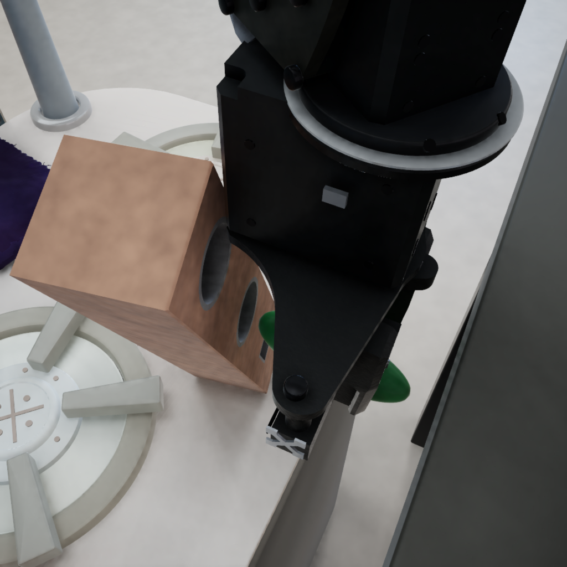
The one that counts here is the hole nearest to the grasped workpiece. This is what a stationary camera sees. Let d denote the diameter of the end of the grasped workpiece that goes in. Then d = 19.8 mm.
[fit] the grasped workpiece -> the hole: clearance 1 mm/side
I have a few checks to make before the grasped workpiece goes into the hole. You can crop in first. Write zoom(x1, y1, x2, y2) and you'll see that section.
zoom(150, 160, 480, 490)
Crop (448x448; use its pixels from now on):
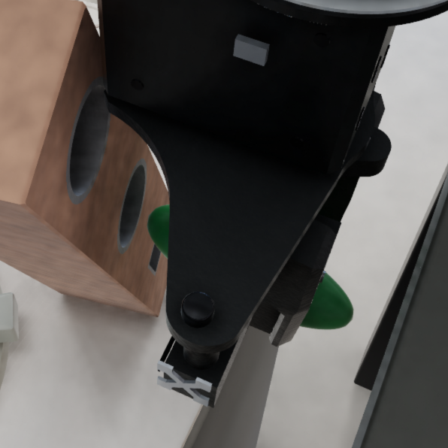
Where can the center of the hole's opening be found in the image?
(132, 206)
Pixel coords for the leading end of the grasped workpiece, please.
(148, 215)
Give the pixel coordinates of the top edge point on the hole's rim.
(142, 165)
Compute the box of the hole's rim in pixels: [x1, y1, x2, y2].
[119, 164, 145, 247]
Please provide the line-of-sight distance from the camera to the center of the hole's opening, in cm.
20.4 cm
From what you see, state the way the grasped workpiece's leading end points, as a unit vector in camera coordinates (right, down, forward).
[-0.89, -0.45, 0.10]
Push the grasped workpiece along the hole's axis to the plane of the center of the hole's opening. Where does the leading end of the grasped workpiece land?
(132, 211)
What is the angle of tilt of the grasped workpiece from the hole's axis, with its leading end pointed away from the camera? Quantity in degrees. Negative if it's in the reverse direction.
-4
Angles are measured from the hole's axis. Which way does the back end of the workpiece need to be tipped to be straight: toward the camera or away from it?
The back end needs to be tipped toward the camera.
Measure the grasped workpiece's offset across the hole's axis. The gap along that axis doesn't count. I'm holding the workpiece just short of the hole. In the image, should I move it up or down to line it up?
up
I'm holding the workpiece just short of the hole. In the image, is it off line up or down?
down
